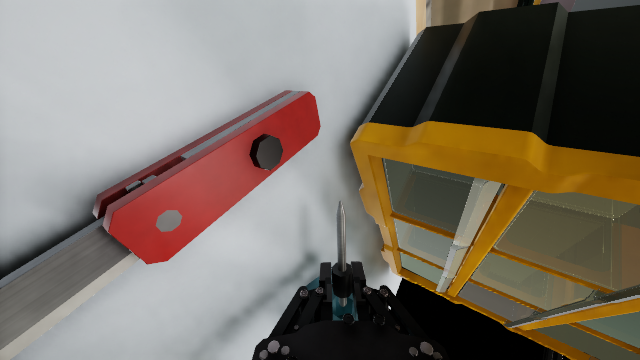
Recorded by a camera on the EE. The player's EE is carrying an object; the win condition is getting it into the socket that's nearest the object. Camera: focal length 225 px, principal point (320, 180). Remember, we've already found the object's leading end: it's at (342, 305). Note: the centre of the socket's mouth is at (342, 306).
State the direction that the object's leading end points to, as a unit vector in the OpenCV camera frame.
[0.05, 0.93, 0.36]

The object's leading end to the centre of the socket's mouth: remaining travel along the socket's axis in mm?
2 mm

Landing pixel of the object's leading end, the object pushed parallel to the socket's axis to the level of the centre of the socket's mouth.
(342, 306)

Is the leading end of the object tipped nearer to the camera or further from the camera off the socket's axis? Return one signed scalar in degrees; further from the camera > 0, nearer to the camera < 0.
-9

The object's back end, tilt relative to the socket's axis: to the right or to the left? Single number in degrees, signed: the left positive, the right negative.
1

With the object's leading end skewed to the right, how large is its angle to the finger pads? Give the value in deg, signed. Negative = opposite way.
0

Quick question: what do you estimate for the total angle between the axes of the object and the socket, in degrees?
9 deg
